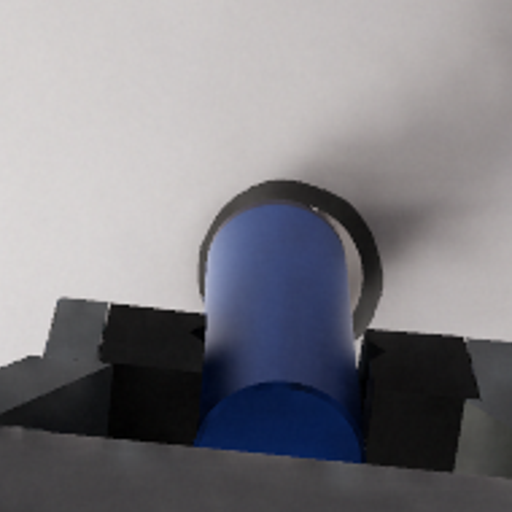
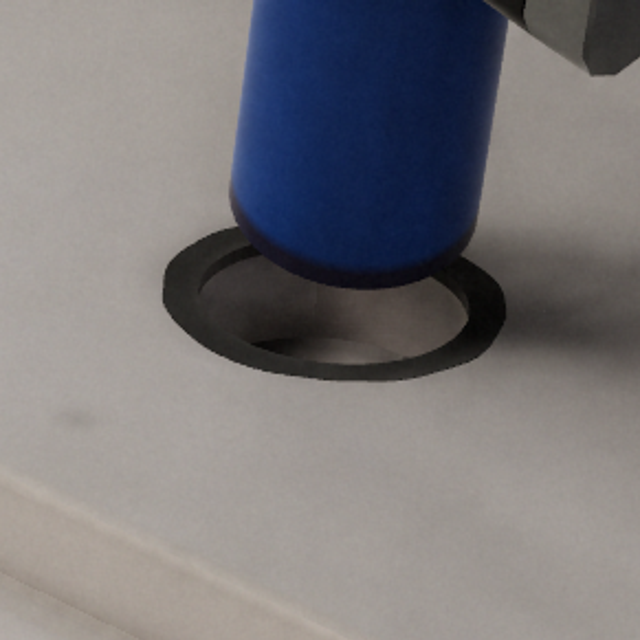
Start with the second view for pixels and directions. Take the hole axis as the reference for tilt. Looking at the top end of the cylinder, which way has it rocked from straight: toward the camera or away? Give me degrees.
Toward the camera, 17°

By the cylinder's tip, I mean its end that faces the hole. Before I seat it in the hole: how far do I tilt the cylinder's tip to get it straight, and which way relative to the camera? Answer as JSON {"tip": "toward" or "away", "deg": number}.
{"tip": "toward", "deg": 17}

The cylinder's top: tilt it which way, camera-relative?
Away from the camera.

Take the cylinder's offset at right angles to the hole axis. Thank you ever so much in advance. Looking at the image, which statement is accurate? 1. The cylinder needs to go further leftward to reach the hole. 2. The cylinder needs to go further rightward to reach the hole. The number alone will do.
1

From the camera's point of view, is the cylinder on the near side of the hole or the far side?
The far side.

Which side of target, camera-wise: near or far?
Far.

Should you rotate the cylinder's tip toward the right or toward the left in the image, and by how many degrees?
Toward the right, 2°

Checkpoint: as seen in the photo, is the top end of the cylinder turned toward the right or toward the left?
right

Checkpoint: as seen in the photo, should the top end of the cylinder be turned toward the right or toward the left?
left
